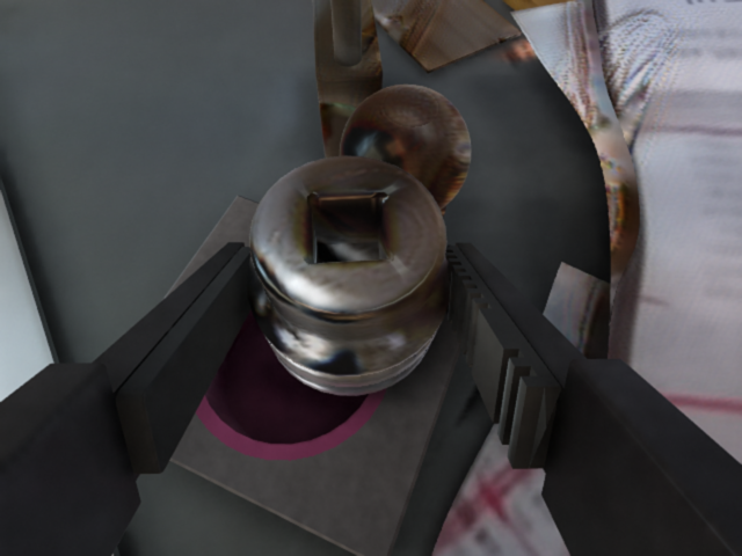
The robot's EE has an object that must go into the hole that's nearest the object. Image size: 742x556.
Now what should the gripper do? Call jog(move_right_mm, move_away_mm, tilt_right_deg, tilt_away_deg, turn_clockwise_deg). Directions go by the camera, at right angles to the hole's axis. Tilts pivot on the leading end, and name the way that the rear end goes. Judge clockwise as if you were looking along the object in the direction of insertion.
jog(-16.7, -5.0, -1, 0, 0)
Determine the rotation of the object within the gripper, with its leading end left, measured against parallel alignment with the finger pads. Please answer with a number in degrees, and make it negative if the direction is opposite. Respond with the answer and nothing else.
0
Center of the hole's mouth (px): [290, 347]
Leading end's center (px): [351, 311]
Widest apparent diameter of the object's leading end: 169 px
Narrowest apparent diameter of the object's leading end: 156 px
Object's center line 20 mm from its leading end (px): [350, 274]
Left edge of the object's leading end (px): [266, 332]
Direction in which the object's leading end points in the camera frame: [-0.03, 0.46, 0.89]
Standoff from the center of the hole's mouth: 0.7 mm
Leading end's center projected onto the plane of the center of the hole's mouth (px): [351, 312]
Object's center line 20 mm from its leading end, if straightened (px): [349, 275]
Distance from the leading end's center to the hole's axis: 17.4 mm
